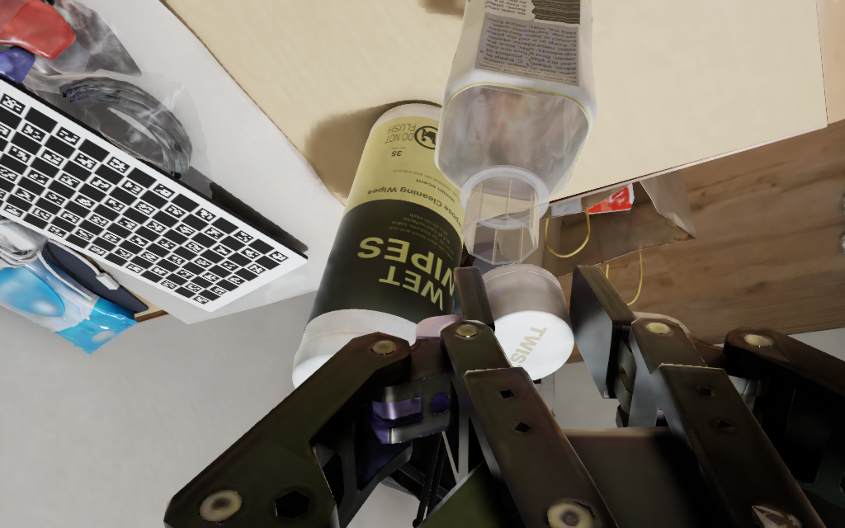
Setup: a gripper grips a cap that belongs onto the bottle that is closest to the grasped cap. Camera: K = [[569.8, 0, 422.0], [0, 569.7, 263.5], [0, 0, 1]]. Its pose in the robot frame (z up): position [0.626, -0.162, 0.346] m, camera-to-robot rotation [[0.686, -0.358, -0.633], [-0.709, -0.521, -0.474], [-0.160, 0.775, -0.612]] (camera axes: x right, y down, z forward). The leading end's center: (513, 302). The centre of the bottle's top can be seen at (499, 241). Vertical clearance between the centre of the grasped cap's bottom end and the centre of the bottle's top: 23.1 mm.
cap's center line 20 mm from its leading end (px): (524, 344)
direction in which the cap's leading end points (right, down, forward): [-0.04, -0.57, 0.82]
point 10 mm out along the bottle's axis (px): (497, 263)
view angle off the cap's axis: 40°
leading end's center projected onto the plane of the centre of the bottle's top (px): (517, 249)
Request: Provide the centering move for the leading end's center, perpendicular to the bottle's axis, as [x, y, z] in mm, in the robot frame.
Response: [-2.3, 6.6, 0.0]
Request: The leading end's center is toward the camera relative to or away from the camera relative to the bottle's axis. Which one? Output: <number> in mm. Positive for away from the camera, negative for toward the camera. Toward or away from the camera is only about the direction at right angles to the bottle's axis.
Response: 3
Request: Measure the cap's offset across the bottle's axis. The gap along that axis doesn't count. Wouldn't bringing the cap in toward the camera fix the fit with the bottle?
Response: Yes
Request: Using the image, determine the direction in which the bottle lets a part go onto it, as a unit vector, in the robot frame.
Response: [0.00, 0.00, -1.00]
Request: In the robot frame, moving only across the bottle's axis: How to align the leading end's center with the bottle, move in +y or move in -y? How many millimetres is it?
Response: +y, 7 mm
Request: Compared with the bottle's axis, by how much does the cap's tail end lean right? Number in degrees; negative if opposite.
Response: 12
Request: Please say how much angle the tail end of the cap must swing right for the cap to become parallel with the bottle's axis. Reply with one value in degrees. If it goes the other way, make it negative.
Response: -12
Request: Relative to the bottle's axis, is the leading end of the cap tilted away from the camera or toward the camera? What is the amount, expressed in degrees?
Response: away, 17°
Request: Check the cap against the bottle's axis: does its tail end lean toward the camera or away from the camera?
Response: toward
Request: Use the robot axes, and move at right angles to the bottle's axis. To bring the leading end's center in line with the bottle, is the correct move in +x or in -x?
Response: -x
